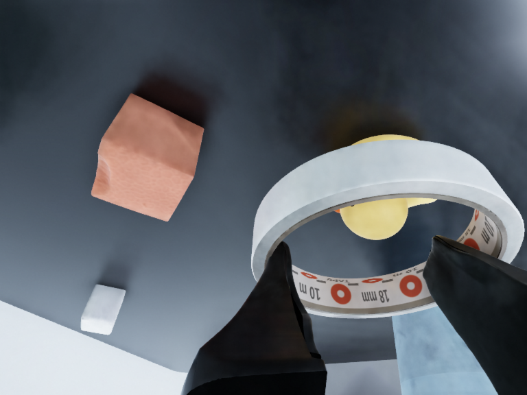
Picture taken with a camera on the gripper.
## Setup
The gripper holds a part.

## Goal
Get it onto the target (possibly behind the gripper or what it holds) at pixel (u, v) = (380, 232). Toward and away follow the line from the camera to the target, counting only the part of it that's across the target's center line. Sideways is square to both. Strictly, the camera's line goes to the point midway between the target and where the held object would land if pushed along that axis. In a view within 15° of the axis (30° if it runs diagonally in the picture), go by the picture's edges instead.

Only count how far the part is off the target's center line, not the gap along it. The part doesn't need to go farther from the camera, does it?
Yes, it does.

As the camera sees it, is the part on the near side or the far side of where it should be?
the near side

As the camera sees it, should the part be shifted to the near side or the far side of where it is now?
the far side

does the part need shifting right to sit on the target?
yes

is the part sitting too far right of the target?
no
